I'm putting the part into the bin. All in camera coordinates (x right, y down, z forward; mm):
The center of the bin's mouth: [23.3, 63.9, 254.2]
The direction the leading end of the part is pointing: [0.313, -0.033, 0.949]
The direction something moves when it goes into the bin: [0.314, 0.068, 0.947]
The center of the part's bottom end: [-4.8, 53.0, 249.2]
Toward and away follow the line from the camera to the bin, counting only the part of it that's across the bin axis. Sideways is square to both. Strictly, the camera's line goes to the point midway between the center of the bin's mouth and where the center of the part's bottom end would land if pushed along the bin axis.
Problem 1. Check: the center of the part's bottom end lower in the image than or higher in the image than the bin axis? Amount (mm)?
21.4 mm higher

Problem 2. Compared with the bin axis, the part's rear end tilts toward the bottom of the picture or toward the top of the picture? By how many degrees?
5° down

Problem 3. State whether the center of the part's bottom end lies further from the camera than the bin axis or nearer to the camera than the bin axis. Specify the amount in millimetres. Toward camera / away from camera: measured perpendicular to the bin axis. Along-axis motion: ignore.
16.4 mm further
